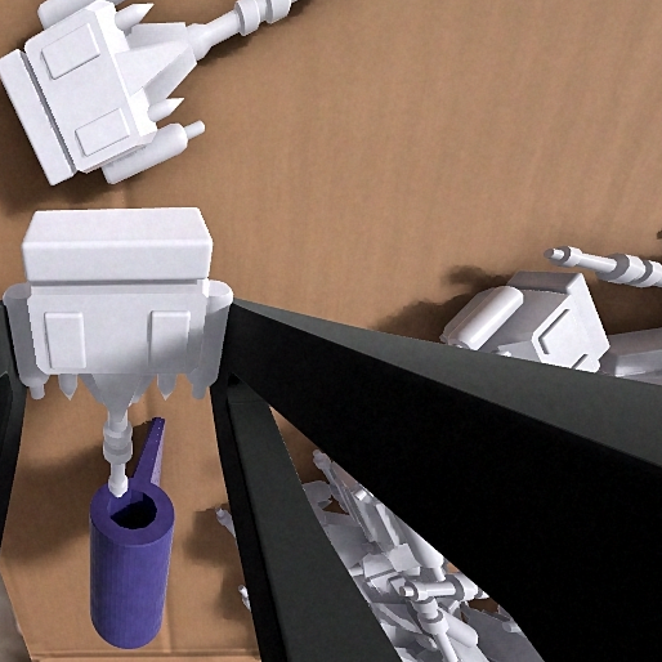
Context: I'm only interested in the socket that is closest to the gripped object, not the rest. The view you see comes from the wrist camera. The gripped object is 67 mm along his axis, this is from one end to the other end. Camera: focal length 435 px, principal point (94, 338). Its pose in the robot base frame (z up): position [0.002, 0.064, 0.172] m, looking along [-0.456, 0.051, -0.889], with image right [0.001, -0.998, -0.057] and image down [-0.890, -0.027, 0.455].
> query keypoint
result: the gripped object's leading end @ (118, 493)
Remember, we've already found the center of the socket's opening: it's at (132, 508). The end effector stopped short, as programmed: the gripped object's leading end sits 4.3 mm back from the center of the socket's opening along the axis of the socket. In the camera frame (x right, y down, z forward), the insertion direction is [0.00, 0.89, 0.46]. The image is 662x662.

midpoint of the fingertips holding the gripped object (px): (117, 330)
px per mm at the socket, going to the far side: 3.4
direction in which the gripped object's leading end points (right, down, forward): [0.04, 0.80, 0.60]
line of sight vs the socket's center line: 42°
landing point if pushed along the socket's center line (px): (117, 506)
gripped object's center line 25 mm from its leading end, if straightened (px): (121, 404)
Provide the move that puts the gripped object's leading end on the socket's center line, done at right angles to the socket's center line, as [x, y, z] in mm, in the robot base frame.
[0.0, -3.4, 0.4]
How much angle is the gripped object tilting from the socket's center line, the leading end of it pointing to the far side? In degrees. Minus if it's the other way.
+10
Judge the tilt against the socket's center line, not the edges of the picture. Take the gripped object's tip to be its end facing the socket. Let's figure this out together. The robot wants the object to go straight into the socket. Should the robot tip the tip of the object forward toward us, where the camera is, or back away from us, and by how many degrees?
Forward toward us, 10 degrees.
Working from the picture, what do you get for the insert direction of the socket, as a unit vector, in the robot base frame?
[-1.00, 0.00, 0.00]
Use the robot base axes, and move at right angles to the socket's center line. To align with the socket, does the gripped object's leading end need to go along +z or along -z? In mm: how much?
0 mm
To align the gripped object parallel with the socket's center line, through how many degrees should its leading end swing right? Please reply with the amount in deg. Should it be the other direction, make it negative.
-1
